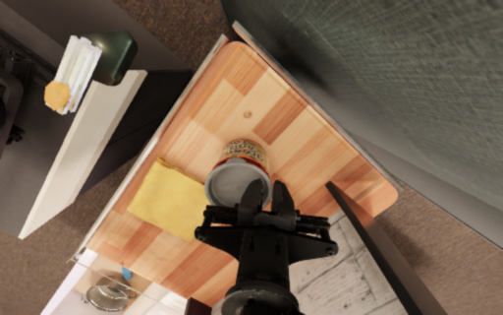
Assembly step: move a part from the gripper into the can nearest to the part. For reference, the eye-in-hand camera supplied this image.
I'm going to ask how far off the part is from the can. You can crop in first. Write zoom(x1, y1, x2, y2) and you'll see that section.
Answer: zoom(210, 130, 310, 230)
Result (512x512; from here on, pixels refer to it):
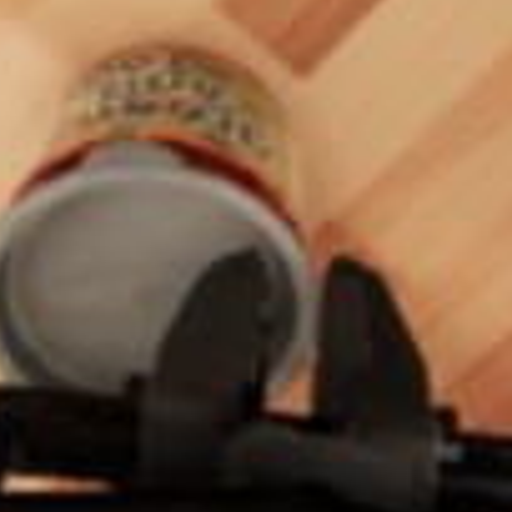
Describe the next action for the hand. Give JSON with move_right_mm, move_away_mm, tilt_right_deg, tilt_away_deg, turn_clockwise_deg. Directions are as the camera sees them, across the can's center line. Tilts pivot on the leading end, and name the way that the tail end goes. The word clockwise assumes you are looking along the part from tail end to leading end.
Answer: {"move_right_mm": 0.0, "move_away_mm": -0.2, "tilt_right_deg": -1, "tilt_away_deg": -5, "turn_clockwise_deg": 0}
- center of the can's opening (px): [149, 277]
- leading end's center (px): [147, 293]
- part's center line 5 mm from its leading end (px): [144, 309]
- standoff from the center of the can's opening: 5.5 mm
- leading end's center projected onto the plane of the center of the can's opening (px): [149, 278]
